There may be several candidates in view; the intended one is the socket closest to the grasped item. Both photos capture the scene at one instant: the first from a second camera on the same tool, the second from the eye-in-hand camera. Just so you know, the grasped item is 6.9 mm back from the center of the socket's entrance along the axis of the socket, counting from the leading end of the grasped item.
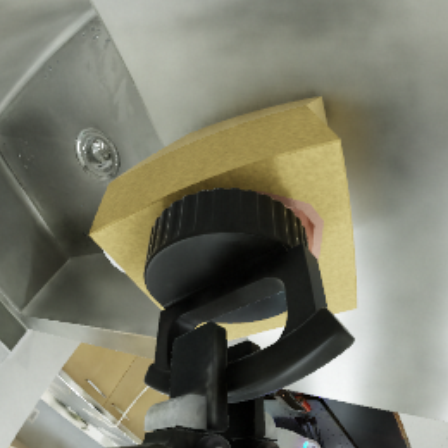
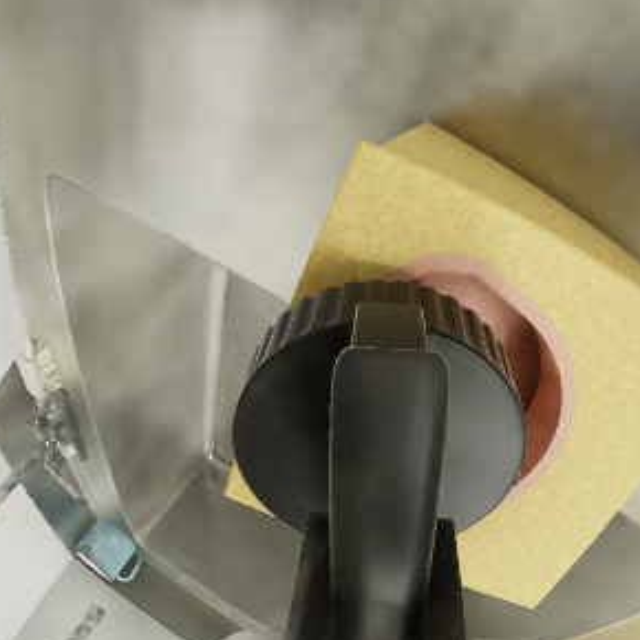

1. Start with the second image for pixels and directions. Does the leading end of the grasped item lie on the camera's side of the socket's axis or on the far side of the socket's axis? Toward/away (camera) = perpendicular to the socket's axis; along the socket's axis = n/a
camera's side
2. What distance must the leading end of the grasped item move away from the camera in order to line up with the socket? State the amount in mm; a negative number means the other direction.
4.9
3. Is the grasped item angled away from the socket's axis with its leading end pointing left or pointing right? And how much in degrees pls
3 deg left
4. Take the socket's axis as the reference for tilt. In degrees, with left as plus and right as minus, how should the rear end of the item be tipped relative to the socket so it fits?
+3°
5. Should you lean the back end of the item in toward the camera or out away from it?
toward
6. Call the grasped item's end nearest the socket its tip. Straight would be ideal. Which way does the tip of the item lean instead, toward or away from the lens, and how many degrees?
Toward the lens, 9°
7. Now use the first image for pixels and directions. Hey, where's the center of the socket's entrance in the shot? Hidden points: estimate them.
x=242, y=259
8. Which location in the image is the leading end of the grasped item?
x=228, y=247
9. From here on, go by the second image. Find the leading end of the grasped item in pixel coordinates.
x=380, y=403
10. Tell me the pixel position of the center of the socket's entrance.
x=437, y=410
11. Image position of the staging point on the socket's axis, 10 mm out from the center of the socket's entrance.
x=439, y=427
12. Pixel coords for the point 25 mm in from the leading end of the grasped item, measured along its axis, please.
x=378, y=468
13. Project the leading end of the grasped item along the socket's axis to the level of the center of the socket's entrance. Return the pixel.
x=382, y=392
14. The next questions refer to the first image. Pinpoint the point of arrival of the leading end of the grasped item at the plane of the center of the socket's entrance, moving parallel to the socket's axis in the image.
x=227, y=237
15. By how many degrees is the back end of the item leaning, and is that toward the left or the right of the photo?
6°, toward the left.
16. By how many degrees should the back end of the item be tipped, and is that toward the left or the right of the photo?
6°, toward the right.
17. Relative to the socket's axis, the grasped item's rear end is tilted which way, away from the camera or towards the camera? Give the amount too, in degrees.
8 deg away
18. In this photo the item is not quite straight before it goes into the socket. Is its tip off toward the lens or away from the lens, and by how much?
Toward the lens, 8°
